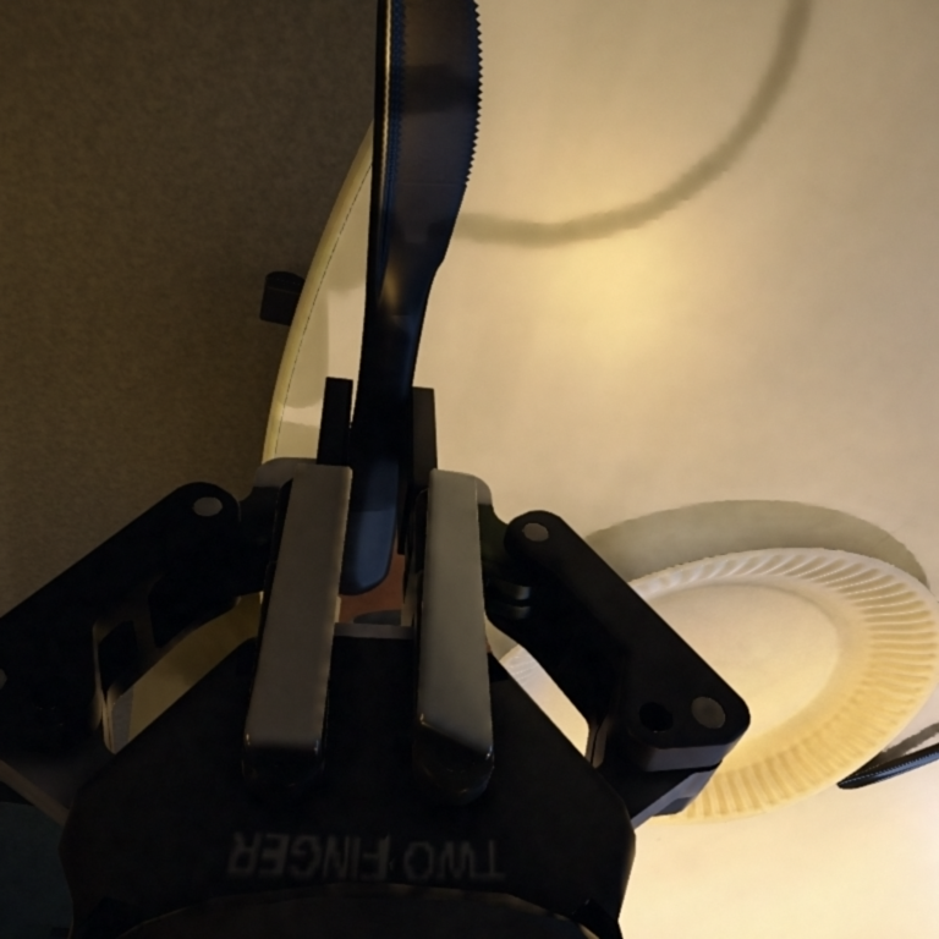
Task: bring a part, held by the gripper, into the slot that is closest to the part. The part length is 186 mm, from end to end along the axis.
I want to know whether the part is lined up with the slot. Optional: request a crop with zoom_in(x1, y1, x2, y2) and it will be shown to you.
zoom_in(220, 380, 530, 690)
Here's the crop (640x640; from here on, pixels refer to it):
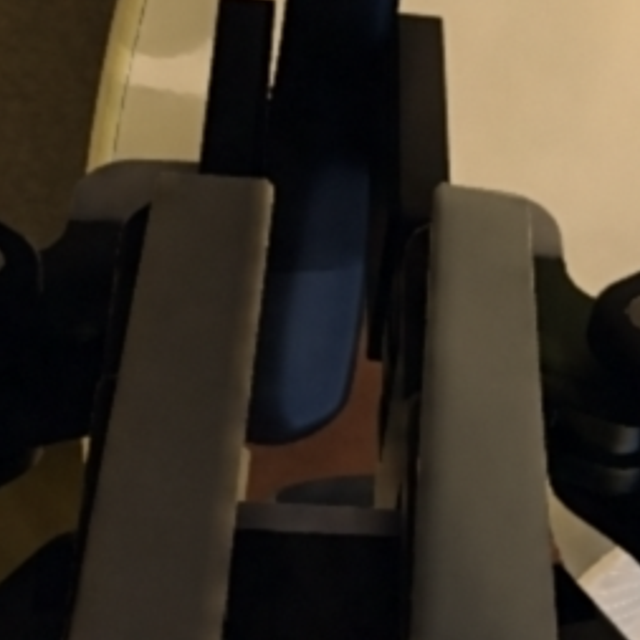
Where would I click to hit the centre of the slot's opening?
(346, 493)
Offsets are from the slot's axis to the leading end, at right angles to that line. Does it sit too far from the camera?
No.
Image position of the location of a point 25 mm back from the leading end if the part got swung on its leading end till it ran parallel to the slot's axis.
(300, 321)
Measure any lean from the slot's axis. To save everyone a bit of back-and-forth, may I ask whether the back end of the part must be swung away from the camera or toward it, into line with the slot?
Away
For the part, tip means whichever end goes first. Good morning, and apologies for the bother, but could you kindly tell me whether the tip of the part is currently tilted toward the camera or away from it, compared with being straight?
Away
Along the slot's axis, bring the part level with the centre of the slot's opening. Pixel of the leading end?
(265, 514)
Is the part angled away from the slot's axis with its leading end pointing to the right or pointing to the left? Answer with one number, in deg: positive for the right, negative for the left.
+2
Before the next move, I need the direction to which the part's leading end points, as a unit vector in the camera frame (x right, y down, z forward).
[-0.17, 0.69, 0.70]
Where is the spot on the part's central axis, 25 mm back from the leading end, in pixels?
(292, 333)
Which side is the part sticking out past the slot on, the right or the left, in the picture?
left
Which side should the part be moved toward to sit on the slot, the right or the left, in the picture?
right
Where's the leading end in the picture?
(278, 440)
